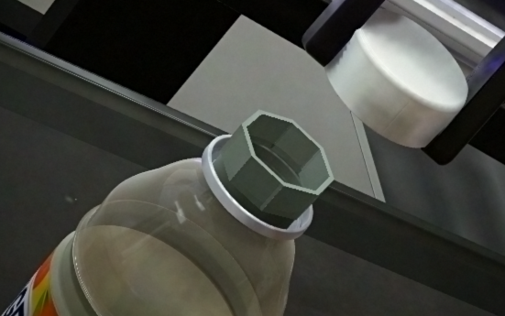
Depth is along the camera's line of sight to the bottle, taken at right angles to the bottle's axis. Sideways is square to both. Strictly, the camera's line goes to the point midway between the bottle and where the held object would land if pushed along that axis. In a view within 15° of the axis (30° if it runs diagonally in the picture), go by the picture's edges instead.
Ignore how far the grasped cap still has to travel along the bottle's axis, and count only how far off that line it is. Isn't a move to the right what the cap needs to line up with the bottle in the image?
No

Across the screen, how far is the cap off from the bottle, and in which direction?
7.3 mm to the right

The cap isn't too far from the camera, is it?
No, it isn't.

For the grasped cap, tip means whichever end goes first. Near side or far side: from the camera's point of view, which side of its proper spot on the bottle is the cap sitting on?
Near side

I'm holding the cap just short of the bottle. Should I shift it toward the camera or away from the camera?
I should shift it away from the camera.
